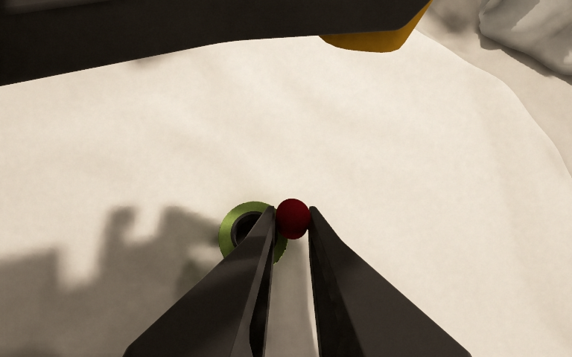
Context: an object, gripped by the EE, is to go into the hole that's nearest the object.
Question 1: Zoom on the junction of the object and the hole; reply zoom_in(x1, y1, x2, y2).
zoom_in(200, 140, 370, 310)
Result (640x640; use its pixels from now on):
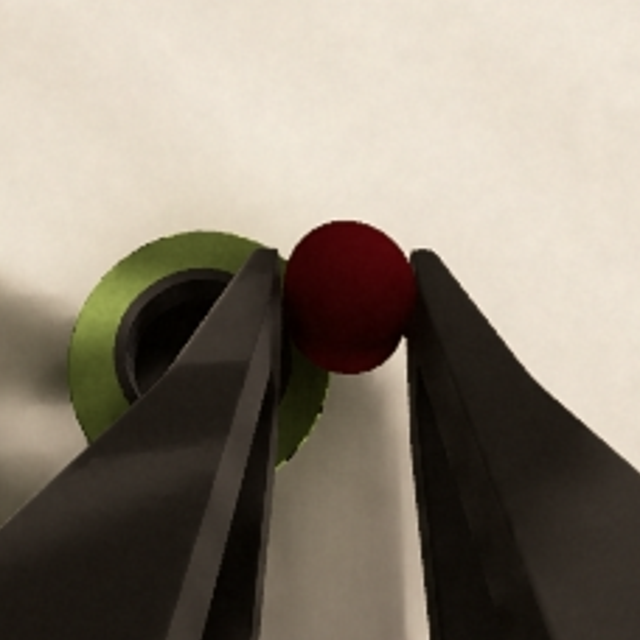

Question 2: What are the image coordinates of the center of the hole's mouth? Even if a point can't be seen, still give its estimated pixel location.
(202,355)

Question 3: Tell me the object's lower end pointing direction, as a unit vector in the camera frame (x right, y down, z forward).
[-0.08, 0.30, 0.95]

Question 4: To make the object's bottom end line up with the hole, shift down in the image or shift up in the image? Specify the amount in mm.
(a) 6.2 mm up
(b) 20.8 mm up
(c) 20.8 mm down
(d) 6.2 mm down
d

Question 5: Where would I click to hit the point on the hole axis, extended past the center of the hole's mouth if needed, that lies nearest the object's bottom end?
(202,352)

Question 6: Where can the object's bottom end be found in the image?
(343,309)

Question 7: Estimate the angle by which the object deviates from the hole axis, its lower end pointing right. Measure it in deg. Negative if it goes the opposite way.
+2

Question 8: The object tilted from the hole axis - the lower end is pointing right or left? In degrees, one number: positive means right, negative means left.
+2

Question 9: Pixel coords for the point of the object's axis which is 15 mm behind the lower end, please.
(357,295)

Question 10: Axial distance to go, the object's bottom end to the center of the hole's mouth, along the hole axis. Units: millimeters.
Can't tell exactly from nearly end-on: roughly 0 to 9 mm. A look from the side would help.

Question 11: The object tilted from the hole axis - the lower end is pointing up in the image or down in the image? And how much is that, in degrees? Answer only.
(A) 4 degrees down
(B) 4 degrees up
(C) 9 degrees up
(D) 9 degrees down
B

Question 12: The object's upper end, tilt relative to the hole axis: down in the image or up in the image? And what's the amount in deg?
4 degrees down

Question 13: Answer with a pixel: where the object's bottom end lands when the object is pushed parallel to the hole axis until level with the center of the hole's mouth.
(340,313)

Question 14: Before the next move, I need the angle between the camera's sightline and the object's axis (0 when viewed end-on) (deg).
9
